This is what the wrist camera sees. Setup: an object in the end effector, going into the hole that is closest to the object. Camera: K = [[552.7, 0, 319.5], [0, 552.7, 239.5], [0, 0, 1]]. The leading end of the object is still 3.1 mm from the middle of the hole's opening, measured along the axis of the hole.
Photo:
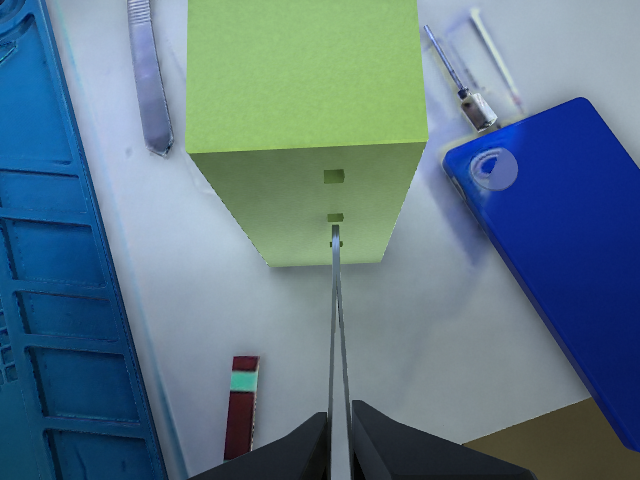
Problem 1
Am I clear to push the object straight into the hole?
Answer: No. Swing the object's rear end 8 degrees away from the camera, pivoting on its leading end. Move the object 1.8 mm away from the camera. Then push it straight in.
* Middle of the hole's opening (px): (335, 217)
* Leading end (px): (335, 226)
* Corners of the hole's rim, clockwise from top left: (325, 214), (343, 213), (343, 221), (326, 222)
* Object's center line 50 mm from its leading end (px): (339, 398)
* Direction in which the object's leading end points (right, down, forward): [-0.01, -0.94, 0.35]
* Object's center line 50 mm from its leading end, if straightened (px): (343, 398)
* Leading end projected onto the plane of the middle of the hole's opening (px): (335, 216)
